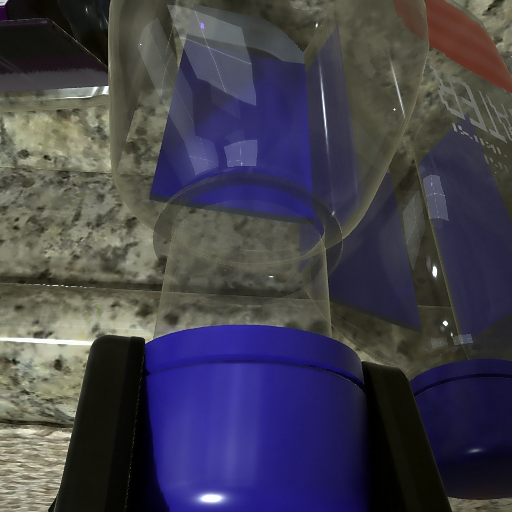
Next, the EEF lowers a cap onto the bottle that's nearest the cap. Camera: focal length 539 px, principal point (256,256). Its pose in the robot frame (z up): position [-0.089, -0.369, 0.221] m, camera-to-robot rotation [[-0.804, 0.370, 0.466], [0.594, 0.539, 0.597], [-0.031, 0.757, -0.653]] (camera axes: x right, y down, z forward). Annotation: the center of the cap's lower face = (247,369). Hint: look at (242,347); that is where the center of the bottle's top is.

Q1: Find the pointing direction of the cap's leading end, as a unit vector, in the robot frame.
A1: [-0.09, -0.15, -0.98]
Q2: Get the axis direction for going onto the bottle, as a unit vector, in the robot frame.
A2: [0.00, 0.00, -1.00]
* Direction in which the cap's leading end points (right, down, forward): [0.01, -0.86, 0.51]
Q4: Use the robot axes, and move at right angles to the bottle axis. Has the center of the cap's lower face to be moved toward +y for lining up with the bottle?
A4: Yes
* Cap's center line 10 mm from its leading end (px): (245,446)
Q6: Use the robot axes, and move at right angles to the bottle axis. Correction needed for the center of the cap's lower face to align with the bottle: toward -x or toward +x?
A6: +x
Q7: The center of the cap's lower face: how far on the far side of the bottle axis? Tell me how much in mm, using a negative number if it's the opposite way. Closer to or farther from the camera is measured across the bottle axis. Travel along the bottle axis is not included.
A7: -2.2
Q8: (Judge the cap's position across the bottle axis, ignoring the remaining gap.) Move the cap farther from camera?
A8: Yes
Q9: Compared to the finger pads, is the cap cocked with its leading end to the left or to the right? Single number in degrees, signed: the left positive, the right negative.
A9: 1
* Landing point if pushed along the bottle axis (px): (248,339)
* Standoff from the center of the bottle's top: 4.8 mm
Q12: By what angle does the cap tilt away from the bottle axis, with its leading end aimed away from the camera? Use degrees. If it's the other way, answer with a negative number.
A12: -10
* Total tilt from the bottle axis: 10 degrees
